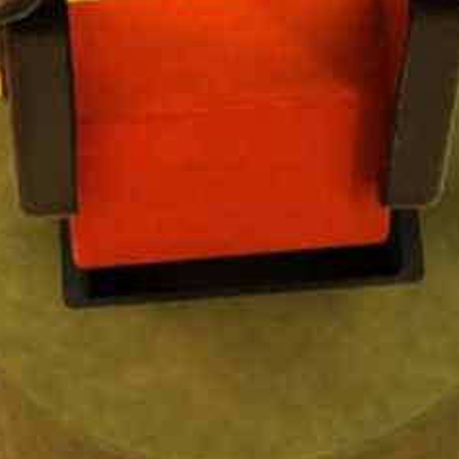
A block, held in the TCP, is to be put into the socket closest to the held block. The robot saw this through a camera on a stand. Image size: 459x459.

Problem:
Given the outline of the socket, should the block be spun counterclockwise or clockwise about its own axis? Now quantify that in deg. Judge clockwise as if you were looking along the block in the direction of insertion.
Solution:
Clockwise, 1°

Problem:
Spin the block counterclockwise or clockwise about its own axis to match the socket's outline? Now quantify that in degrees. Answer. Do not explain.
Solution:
Clockwise, 1°

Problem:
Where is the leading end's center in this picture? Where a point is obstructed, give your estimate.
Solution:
[225, 192]

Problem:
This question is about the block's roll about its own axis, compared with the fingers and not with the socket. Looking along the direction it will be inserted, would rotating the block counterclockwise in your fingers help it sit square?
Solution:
No

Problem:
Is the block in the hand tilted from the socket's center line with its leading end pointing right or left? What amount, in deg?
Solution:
Left, 1°

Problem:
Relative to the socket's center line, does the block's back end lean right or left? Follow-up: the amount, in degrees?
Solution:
Right, 1°

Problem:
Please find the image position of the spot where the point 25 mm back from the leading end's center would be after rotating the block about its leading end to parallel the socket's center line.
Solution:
[218, 64]

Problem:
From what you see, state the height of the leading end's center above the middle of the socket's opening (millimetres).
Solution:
8.0 mm

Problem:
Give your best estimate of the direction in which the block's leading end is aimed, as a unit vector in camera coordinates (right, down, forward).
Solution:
[0.09, 0.51, 0.85]

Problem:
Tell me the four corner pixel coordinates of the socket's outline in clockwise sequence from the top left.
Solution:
[76, 157], [389, 131], [407, 274], [83, 299]

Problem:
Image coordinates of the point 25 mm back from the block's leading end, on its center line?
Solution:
[224, 67]

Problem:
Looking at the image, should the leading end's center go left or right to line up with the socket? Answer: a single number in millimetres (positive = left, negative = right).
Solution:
-1.4

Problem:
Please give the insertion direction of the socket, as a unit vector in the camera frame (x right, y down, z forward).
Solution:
[0.12, 0.53, 0.84]

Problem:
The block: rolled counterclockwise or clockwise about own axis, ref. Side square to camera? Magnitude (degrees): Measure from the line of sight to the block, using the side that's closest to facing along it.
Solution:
Counterclockwise, 5°

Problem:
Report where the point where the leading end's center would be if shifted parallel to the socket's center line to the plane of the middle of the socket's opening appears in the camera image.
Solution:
[227, 230]

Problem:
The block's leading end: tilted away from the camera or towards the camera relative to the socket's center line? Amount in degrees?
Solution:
Away, 1°

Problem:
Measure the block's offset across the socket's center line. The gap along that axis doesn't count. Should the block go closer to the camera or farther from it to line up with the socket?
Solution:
Farther

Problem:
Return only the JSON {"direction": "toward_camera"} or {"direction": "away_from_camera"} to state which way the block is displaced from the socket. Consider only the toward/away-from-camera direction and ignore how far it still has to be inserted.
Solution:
{"direction": "toward_camera"}

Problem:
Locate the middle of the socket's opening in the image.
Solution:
[238, 214]

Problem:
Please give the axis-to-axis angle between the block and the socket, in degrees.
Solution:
2°
